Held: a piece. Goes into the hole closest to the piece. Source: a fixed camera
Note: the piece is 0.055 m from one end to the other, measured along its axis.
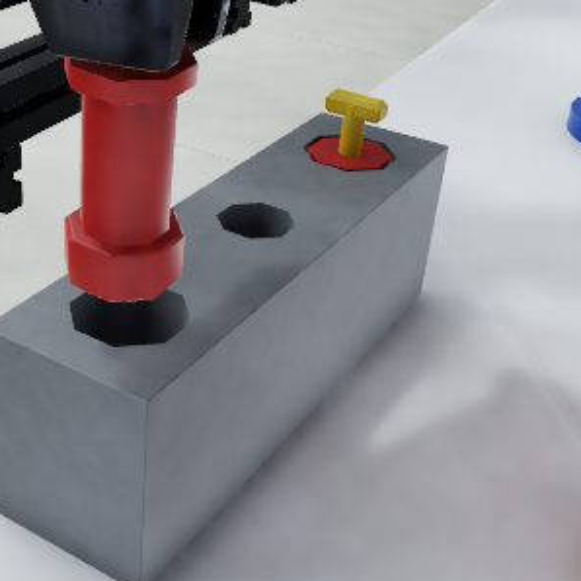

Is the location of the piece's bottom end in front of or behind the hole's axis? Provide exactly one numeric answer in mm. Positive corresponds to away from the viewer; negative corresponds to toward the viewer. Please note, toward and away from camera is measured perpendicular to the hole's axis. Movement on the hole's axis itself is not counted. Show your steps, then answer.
Bottom at (122, 271), hole at (130, 312)
Gap along the axis ≈ 12.5 mm
Pushed straight in, it lands at (121, 331)
Its miss has a component of 19.9 px toward the viewer
Scale that way ≈ 3.06 px/mm
Offset = 19.9 / 3.06 = 6.5 mm
Final answer: -6.5

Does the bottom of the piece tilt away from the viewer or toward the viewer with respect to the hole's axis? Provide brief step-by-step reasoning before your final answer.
Bottom at (122, 271)
30 mm back along its center line: (128, 113)
If it were straight, that would be at (125, 106)
The difference has a component of 5.9 px toward the viewer
At about 2.4 px/mm, that's 5.9 / 2.4 = 2.5 mm
Its back end leans asin(2.5 / 30) = 5° that way, so its bottom points away from the viewer
Final answer: away

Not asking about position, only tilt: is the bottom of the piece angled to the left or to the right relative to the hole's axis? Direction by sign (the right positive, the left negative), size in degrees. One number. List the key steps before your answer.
Bottom at (122, 271)
30 mm back along its center line: (128, 113)
If it were straight, that would be at (125, 106)
The difference has a component of 2.9 px to the right
At about 6.42 px/mm, that's 2.9 / 6.42 = 0.5 mm
Its back end leans asin(0.5 / 30) = 1° that way, so its bottom points to the left
Final answer: -1

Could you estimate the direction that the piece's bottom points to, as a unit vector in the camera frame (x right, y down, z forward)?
[-0.05, 0.82, 0.57]

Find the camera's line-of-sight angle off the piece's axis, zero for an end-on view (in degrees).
55 degrees
